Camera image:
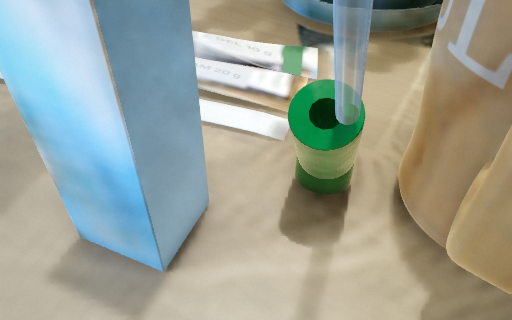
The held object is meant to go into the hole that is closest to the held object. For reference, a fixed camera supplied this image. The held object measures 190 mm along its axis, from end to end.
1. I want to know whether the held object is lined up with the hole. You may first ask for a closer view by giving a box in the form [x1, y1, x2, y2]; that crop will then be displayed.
[280, 50, 420, 190]
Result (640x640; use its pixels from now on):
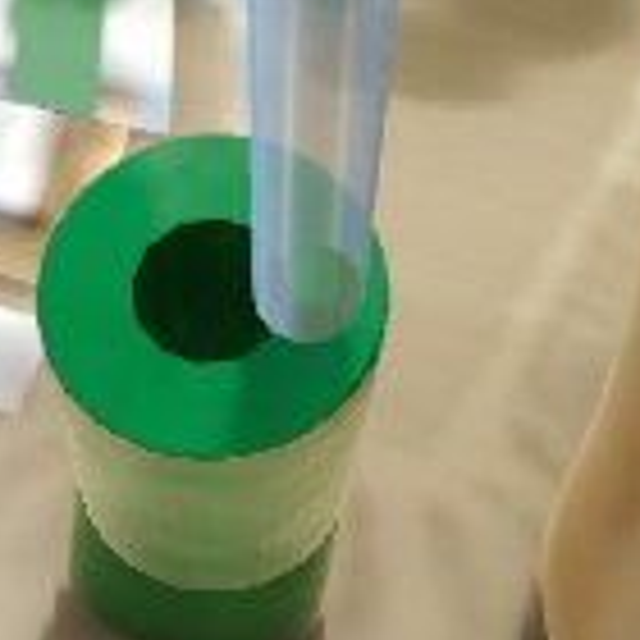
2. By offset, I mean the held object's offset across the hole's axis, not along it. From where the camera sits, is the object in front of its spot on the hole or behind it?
in front
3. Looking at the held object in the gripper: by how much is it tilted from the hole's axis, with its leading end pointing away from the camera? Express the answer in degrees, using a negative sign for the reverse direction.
-0.8
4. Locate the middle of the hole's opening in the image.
x=209, y=290
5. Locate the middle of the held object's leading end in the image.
x=308, y=292
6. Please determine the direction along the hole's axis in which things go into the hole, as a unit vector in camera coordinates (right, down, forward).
[0.17, 0.27, 0.95]
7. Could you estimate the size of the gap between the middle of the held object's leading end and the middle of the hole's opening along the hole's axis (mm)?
4 mm
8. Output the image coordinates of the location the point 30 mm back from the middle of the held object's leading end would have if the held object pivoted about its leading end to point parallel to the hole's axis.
x=329, y=96
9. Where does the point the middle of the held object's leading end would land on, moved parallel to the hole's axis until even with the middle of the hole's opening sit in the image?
x=306, y=312
